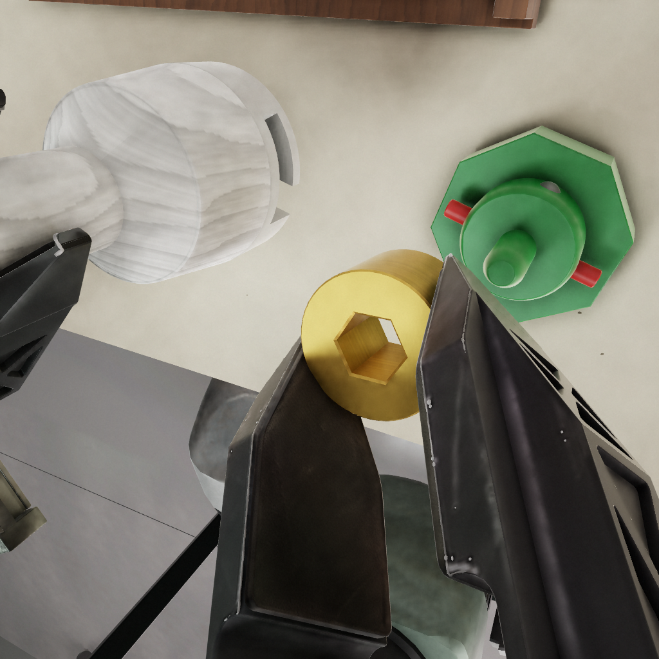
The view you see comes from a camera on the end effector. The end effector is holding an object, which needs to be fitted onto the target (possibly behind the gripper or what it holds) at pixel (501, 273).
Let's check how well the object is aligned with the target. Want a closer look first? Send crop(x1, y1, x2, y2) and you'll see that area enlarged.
crop(280, 160, 590, 470)
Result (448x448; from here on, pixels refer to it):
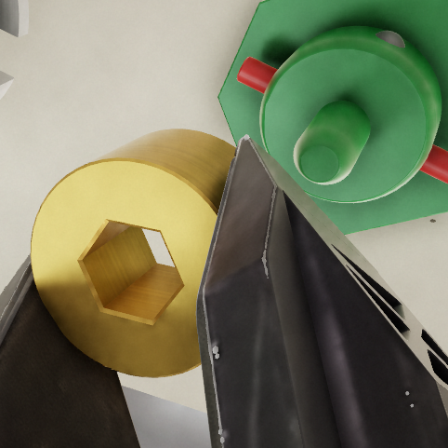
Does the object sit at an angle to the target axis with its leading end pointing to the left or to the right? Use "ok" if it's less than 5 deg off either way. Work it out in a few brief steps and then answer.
Leading end at [183, 228]
10 mm back along its center line: [153, 253]
If it were straight, that would be at [155, 262]
The difference has a component of 2.4 px to the left
At about 8.07 px/mm, that's 2.4 / 8.07 = 0.3 mm
Its rear end leans asin(0.3 / 10) = 2° that way, so its leading end points to the right
So: ok
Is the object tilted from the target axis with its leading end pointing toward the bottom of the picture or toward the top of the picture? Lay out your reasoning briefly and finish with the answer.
Leading end at [183, 228]
10 mm back along its center line: [153, 253]
If it were straight, that would be at [155, 262]
The difference has a component of 8.7 px toward the top of the picture
At about 7.43 px/mm, that's 8.7 / 7.43 = 1.2 mm
Its rear end leans asin(1.2 / 10) = 7° that way, so its leading end points toward the bottom of the picture
So: Down
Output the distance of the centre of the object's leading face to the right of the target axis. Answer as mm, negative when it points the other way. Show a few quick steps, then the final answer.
Leading end at [183, 228], target at [319, 163]
Gap along the axis ≈ 26.0 mm
Pushed straight on, it lands at [241, 160]
Its miss has a component of 78.3 px to the left
Scale that way ≈ 6.74 px/mm
Offset = 78.3 / 6.74 = 11.6 mm
So: -11.6
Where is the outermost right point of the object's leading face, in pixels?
[283, 250]
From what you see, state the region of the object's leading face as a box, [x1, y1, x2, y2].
[92, 128, 284, 323]
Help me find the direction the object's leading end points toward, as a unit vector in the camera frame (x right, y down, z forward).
[0.46, -0.30, 0.83]
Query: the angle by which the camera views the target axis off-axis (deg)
23
